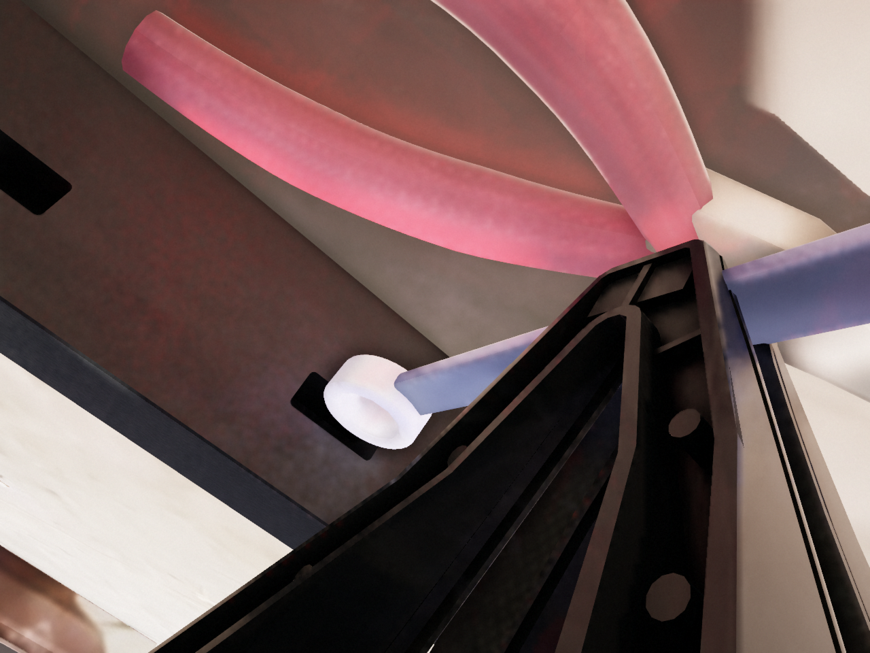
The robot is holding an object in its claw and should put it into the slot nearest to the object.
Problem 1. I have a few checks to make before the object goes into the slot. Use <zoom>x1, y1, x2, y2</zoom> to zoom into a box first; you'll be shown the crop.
<zoom>220, 230, 510, 520</zoom>
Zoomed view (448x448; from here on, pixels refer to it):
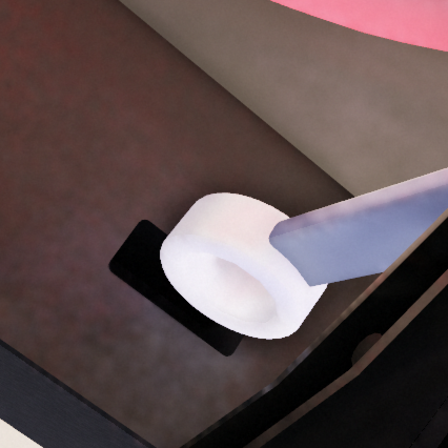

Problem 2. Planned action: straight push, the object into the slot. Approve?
No. Tilt the object's rear end 4 degrees toward the top of the picture and 4 degrees to the near side, pivoting on its leading end. Roll it 2 degrees counterclockwise, as seen from its rear end. Then slide it straight in.
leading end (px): (201, 279)
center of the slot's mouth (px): (186, 288)
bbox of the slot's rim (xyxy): [106, 214, 261, 361]
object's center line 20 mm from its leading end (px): (306, 252)
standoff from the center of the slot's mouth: 3.8 mm
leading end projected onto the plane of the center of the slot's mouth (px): (186, 285)
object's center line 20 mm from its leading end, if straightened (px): (290, 244)
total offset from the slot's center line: 0.3 mm
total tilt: 6 degrees
